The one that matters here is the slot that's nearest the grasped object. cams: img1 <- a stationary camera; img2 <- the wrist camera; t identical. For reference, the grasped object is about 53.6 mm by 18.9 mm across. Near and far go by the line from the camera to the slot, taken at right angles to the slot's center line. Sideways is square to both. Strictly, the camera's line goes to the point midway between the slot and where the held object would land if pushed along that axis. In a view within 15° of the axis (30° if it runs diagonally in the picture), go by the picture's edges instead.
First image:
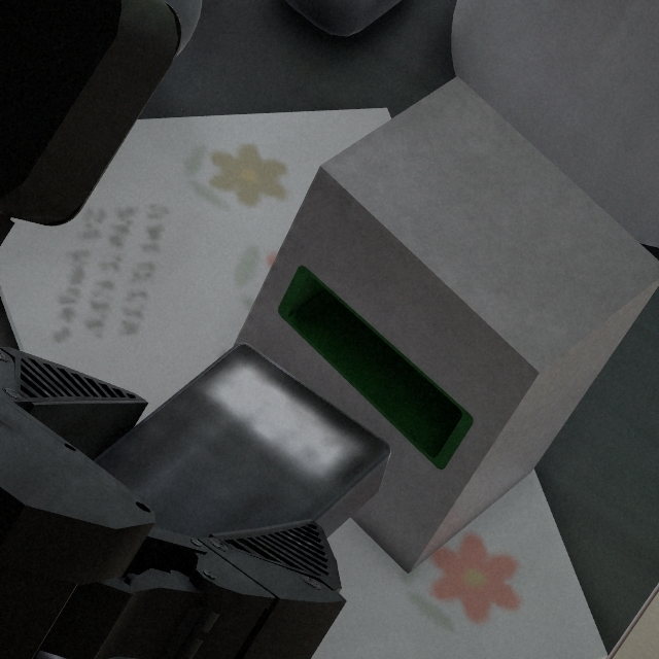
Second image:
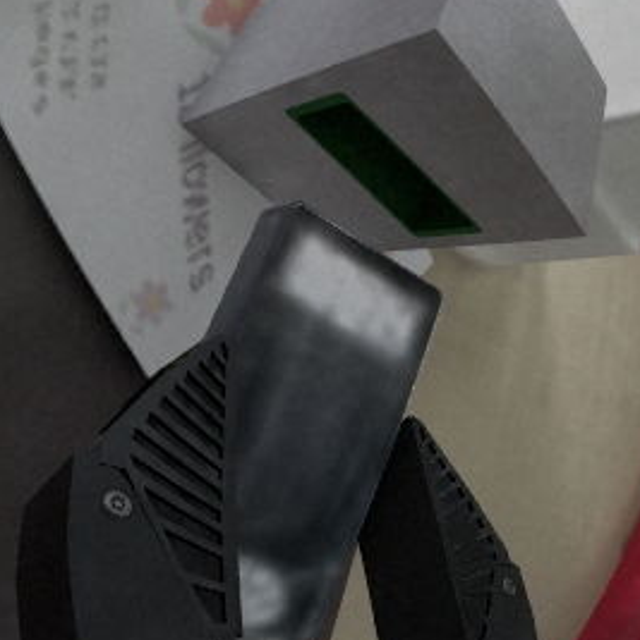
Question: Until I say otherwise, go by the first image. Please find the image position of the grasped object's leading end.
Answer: (313, 409)
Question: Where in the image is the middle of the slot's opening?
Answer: (373, 364)
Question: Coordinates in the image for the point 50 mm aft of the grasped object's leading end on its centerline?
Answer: (191, 514)
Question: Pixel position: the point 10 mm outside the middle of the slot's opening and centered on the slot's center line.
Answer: (349, 381)
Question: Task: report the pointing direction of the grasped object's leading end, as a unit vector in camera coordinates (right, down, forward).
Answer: [0.62, -0.52, 0.58]
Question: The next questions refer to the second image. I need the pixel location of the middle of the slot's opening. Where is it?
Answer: (389, 174)
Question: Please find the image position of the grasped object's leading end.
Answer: (358, 250)
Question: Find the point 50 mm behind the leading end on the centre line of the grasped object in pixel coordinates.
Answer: (288, 426)
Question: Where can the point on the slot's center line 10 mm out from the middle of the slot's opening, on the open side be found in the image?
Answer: (378, 202)
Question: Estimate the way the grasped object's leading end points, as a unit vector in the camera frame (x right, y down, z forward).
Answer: [0.36, -0.83, 0.42]
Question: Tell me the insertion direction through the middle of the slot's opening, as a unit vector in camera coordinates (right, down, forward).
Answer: [0.36, -0.80, 0.48]
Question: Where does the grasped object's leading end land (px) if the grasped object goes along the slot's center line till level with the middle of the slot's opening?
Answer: (388, 174)
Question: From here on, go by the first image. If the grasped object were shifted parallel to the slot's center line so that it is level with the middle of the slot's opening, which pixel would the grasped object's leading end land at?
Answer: (373, 365)
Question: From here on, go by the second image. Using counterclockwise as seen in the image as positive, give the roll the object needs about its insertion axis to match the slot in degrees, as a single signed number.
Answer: -8
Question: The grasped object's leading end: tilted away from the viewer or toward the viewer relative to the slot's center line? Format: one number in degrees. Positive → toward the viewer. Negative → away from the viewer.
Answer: +4
